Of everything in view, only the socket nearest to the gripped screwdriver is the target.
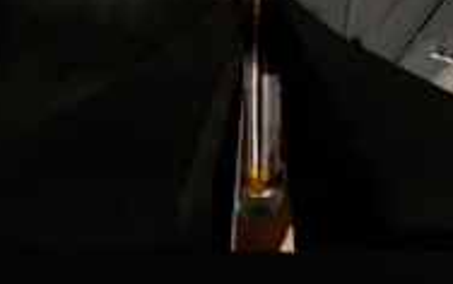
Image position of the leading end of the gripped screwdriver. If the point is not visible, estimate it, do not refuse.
(261, 179)

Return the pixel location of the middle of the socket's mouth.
(257, 193)

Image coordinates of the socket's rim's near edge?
(257, 217)

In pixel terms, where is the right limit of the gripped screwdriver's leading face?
(284, 179)

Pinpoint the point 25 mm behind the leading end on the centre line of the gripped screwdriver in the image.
(262, 121)

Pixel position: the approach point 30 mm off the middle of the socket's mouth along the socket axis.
(254, 134)

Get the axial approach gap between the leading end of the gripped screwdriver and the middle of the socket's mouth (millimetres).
4.8

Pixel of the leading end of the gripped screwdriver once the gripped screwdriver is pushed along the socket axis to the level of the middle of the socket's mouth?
(262, 187)

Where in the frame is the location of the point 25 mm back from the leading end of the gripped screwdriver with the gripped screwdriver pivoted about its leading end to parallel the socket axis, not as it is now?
(260, 129)

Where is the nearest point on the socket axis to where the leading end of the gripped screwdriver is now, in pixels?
(256, 185)

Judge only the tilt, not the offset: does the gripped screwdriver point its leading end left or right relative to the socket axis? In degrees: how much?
1.0 degrees left

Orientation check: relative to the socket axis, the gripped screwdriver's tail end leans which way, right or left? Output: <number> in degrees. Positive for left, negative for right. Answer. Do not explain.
-1.0

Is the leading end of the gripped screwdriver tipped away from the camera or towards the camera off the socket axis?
Towards

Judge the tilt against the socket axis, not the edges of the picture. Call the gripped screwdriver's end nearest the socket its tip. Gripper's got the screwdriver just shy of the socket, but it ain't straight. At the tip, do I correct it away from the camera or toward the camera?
Away

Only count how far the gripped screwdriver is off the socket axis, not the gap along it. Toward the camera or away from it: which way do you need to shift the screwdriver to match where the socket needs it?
Toward

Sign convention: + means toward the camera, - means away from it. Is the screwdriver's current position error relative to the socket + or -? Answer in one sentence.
The error is -.
